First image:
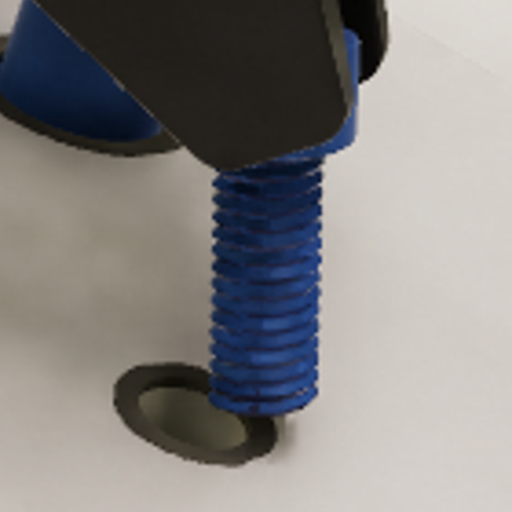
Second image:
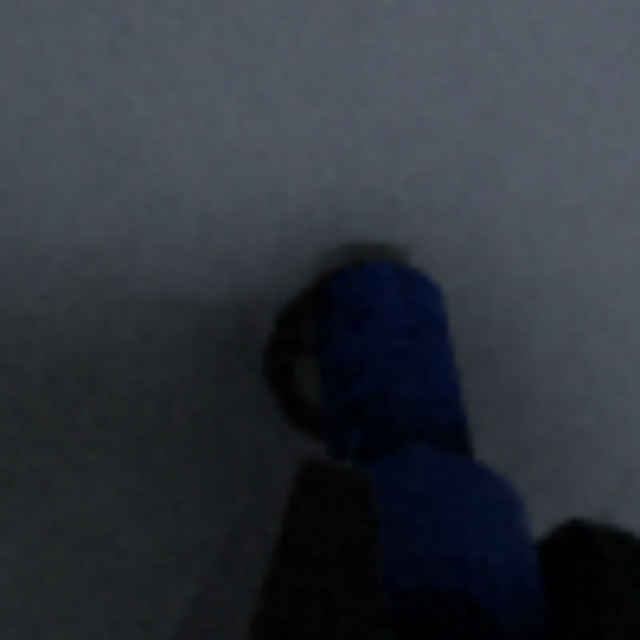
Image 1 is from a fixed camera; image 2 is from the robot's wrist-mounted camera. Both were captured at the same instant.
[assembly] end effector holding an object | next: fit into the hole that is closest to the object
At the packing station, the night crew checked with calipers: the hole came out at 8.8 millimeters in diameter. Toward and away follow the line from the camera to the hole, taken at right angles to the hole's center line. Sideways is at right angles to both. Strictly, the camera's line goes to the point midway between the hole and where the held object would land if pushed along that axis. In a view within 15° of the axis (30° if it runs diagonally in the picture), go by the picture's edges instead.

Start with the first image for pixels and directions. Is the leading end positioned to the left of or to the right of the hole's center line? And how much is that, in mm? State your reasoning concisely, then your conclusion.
Leading end at [263, 398], hole at [194, 412]
Gap along the axis ≈ 2.6 mm
Pushed straight in, it lands at [251, 426]
Its miss has a component of 58.3 px right
Scale that way ≈ 13.3 px/mm
Offset = 58.3 / 13.3 = 4.4 mm
Final answer: 4.4 mm right

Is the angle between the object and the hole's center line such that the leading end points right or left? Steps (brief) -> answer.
Leading end at [263, 398]
10 mm back along its center line: [266, 270]
If it were straight, that would be at [306, 287]
The difference has a component of 44.1 px left
At about 13.51 px/mm, that's 44.1 / 13.51 = 3.3 mm
Its rear end leans asin(3.3 / 10) = 19° that way, so its leading end points right
Final answer: right

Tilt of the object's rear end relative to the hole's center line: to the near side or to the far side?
far side
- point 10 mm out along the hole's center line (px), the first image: [237, 301]
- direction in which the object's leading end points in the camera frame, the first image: [-0.03, 0.99, 0.16]
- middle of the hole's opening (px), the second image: [358, 356]
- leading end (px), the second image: [378, 307]
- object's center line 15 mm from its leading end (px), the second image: [402, 470]
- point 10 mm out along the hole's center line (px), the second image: [414, 421]
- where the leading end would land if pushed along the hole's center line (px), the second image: [364, 292]
